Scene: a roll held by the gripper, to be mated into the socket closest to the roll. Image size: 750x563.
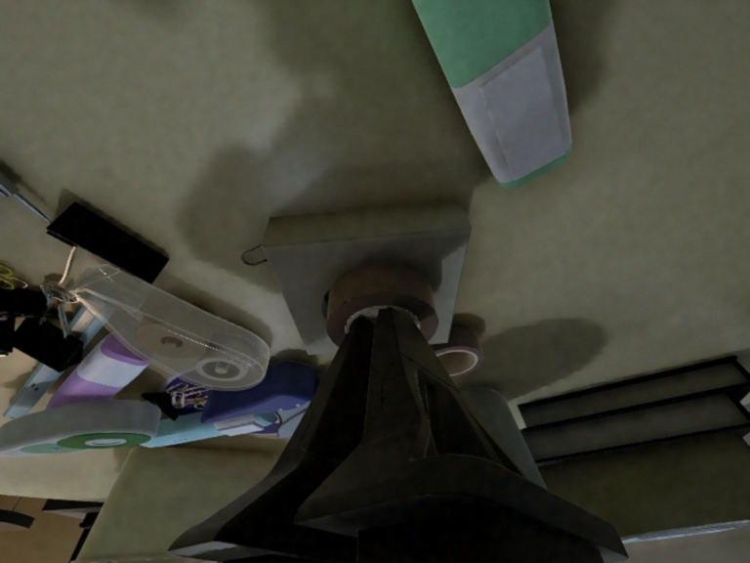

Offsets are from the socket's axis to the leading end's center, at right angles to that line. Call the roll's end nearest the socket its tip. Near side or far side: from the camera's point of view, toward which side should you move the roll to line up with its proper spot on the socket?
Far side

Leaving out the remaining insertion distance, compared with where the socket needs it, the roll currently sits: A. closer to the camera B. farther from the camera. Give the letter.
A

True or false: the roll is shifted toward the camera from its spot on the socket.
True

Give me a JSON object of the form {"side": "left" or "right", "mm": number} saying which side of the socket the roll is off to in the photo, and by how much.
{"side": "right", "mm": 3.7}

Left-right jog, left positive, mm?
3.7 mm
